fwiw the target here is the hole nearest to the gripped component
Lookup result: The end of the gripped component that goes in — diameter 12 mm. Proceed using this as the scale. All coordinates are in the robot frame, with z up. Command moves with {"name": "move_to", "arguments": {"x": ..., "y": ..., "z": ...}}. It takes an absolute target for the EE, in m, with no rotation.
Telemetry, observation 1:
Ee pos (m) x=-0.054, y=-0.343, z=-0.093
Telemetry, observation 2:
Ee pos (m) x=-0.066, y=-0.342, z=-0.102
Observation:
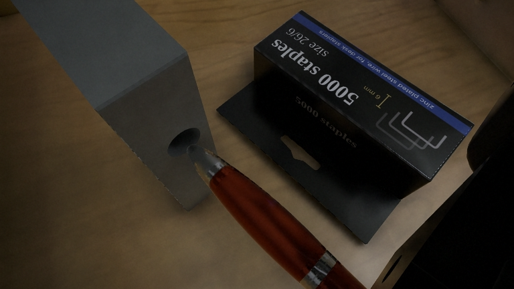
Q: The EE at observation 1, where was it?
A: x=-0.054, y=-0.343, z=-0.093

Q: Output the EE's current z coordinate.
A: -0.102
